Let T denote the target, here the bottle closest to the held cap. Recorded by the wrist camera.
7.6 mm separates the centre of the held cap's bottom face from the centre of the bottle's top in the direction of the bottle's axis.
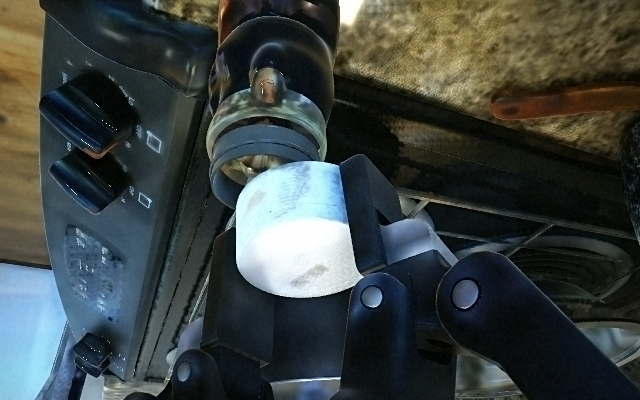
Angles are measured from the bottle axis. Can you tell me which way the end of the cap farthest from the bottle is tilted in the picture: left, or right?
Right
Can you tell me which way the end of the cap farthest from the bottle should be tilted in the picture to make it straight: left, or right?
Left
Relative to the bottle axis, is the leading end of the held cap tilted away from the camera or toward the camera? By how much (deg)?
7 degrees away
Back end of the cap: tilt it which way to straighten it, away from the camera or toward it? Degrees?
Away from the camera, 7°
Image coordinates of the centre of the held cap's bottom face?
(305, 209)
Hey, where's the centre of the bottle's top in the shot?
(264, 188)
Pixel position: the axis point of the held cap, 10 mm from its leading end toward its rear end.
(307, 236)
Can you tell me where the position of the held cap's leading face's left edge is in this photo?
(236, 209)
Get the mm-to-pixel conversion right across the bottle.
3.3
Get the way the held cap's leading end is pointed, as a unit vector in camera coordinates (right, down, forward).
[-0.08, -0.75, 0.66]
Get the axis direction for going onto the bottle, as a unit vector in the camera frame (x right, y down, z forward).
[-0.01, -0.82, 0.57]
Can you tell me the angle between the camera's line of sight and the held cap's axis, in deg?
50
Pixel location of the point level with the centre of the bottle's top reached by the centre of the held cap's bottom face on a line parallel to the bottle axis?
(305, 189)
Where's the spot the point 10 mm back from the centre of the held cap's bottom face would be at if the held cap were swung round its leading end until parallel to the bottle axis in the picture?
(305, 238)
